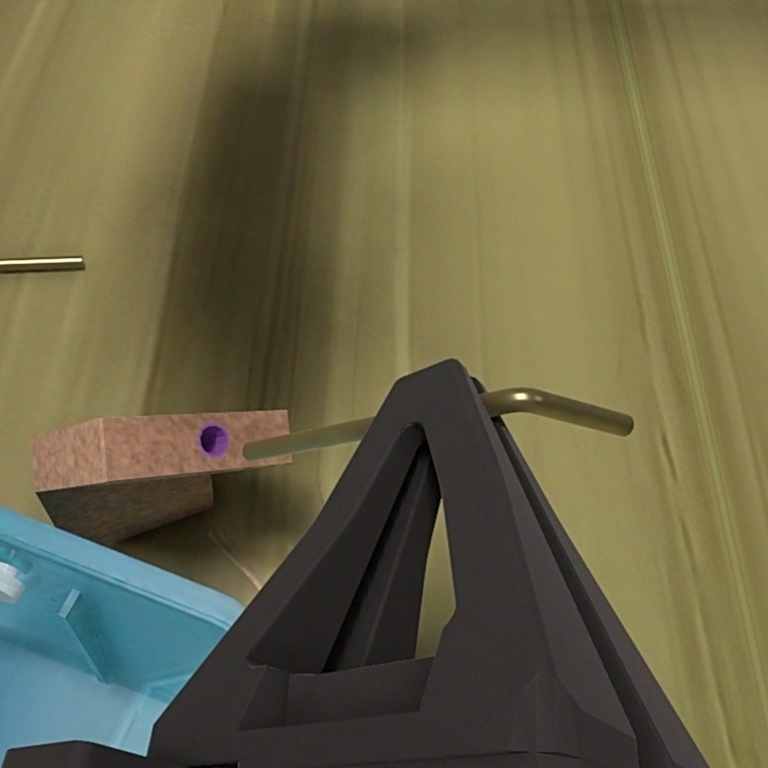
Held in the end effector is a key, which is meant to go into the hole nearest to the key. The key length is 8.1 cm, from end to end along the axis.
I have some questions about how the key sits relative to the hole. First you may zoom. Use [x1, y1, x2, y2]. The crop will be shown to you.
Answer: [190, 360, 390, 560]
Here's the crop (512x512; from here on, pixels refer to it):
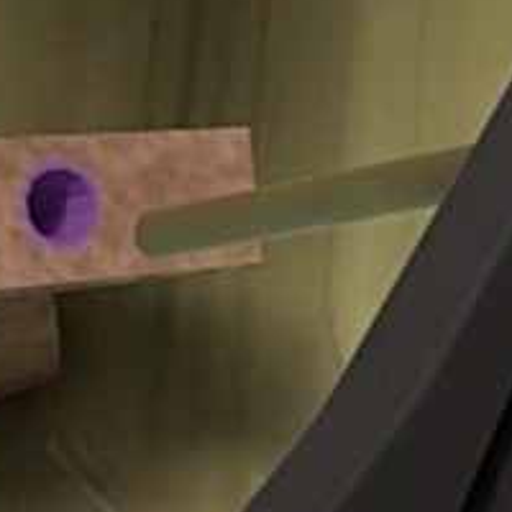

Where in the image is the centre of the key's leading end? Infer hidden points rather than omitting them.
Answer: [152, 235]

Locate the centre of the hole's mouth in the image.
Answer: [60, 205]

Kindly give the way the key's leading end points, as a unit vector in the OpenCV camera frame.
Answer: [-0.78, 0.18, 0.60]

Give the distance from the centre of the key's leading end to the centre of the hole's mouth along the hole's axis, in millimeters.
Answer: 13.9

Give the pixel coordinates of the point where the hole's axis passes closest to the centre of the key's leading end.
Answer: [141, 189]

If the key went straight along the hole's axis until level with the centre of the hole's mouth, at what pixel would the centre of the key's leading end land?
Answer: [71, 248]

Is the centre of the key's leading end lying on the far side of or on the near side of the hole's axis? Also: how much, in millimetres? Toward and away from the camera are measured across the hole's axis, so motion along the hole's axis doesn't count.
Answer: 0.4 mm to the far side

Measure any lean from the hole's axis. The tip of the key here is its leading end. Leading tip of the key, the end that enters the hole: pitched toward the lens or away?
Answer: Toward the lens

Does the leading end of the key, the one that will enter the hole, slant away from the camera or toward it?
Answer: toward

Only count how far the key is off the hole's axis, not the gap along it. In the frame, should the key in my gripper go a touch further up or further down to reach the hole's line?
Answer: up

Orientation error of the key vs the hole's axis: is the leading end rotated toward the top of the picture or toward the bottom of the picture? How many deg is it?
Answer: 1° down

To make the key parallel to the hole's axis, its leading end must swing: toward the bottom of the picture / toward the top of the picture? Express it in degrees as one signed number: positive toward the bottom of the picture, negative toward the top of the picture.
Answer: -1
